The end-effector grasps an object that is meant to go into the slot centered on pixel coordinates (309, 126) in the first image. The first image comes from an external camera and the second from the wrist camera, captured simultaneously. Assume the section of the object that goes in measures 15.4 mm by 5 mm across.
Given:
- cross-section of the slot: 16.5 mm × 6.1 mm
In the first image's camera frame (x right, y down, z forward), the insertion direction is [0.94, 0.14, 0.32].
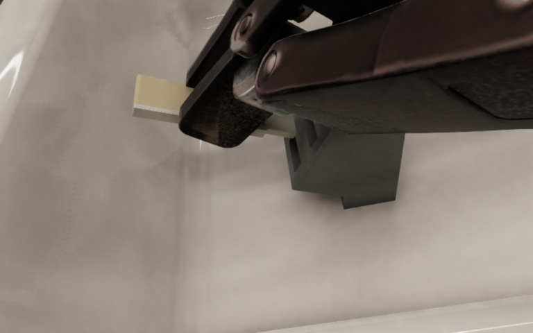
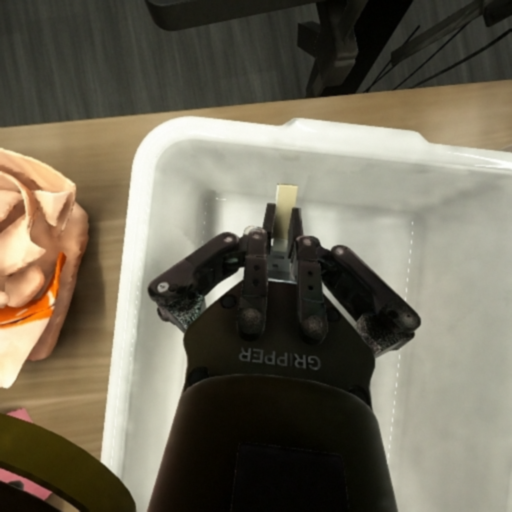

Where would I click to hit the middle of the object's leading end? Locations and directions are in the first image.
(293, 123)
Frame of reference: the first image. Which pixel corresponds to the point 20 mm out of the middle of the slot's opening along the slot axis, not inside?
(257, 116)
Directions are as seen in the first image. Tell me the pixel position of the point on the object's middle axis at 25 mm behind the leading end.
(227, 111)
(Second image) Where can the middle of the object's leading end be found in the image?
(279, 250)
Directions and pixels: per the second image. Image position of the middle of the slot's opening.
(274, 256)
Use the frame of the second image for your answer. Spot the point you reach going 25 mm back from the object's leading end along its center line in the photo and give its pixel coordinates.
(282, 223)
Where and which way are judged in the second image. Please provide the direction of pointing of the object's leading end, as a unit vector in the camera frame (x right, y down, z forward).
[-0.05, 0.86, 0.51]
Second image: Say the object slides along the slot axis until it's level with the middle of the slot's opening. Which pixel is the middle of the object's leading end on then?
(278, 255)
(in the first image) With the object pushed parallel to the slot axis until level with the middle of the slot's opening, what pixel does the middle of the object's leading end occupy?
(304, 125)
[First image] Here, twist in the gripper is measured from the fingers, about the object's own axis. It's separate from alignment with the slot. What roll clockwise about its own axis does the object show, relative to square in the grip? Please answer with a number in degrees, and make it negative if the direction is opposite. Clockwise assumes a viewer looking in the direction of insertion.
1
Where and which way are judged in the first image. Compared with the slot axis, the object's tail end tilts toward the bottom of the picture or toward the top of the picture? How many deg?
down, 1°
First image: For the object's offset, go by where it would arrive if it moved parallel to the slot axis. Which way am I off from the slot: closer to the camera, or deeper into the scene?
Deeper into the scene.
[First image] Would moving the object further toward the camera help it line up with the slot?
Yes
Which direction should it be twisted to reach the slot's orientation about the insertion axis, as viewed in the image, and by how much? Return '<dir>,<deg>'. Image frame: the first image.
counterclockwise,4
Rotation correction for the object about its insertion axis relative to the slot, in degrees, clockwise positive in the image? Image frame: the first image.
-4
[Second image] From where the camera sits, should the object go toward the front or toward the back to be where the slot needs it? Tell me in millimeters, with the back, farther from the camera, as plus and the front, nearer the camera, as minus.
-4.0 mm
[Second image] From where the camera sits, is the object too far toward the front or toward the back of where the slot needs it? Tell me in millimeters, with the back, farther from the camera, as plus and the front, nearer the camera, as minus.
+4.0 mm
